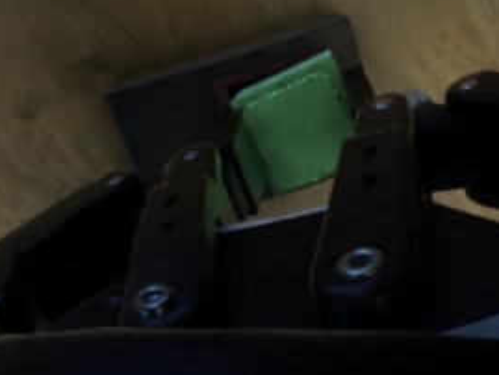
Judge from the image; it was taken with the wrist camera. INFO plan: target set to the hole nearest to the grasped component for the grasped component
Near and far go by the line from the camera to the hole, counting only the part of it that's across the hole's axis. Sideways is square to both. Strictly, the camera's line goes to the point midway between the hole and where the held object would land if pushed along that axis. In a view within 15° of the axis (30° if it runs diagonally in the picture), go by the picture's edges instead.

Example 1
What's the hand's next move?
Tilt the grasped component's tail end 10 deg right and 11 deg farther from the camera, pivoting on its leading end. Turn it 9 deg clockwise, as seen from its tail end. Move the grasped component 7 mm left. Then slide it straight in.

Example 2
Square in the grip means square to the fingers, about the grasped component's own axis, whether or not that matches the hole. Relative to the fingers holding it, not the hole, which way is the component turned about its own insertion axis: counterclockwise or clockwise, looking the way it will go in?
Counterclockwise

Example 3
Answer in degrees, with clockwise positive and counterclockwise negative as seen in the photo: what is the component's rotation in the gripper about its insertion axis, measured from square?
-9°

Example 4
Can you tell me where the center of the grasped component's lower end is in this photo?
(305, 114)

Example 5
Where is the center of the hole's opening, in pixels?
(284, 117)

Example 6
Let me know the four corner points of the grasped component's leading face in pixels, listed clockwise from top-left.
(240, 90), (329, 49), (371, 135), (282, 175)

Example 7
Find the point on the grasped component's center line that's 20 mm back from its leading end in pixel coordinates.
(302, 129)

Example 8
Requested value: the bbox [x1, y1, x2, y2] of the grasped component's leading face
[240, 49, 371, 175]

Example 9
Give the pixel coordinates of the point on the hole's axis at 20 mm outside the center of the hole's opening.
(295, 138)

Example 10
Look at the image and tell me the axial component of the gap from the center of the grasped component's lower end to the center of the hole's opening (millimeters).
6 mm

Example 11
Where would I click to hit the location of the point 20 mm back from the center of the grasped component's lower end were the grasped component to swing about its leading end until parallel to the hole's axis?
(319, 135)

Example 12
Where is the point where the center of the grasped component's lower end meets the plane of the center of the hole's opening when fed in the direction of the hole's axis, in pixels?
(302, 108)
